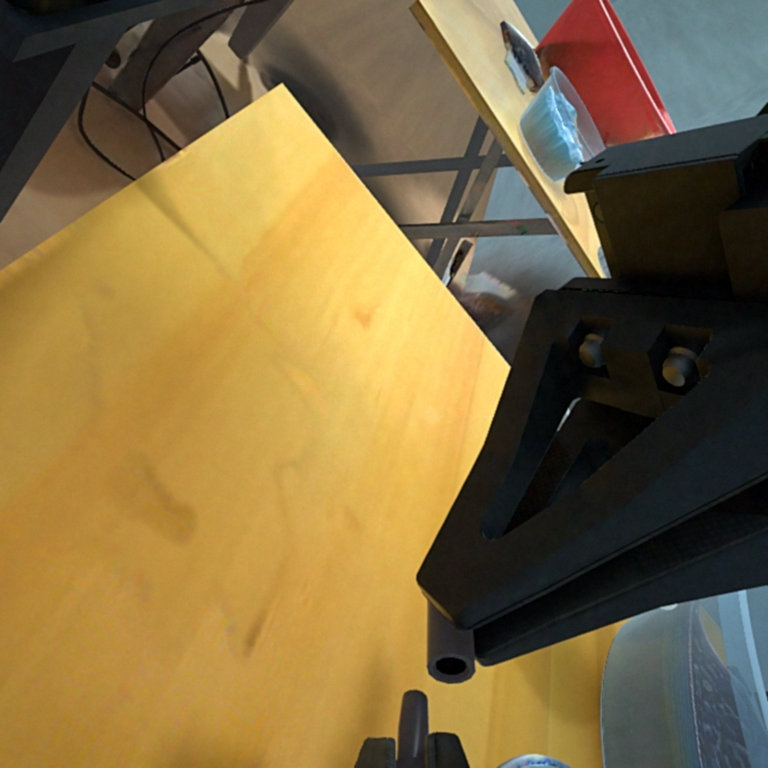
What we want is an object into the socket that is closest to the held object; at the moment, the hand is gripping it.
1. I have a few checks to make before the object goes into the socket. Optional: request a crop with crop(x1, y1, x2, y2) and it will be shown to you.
crop(340, 568, 540, 768)
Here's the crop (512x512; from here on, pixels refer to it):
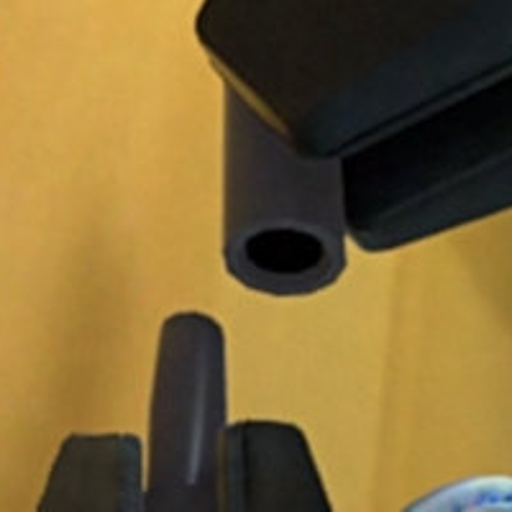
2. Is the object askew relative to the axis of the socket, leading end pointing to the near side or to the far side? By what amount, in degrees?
Far side, 6.0 deg
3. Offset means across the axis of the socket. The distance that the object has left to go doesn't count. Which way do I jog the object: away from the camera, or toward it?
toward
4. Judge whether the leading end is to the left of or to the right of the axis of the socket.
Left
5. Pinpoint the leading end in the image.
[191, 334]
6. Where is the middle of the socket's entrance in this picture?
[284, 257]
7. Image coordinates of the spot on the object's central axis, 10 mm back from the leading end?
[184, 478]
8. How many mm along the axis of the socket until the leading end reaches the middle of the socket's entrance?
3 mm
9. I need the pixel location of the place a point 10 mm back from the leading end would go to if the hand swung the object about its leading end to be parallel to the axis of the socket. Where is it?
[184, 488]
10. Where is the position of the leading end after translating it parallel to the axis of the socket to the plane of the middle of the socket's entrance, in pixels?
[194, 290]
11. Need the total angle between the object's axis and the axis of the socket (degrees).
6.0 deg
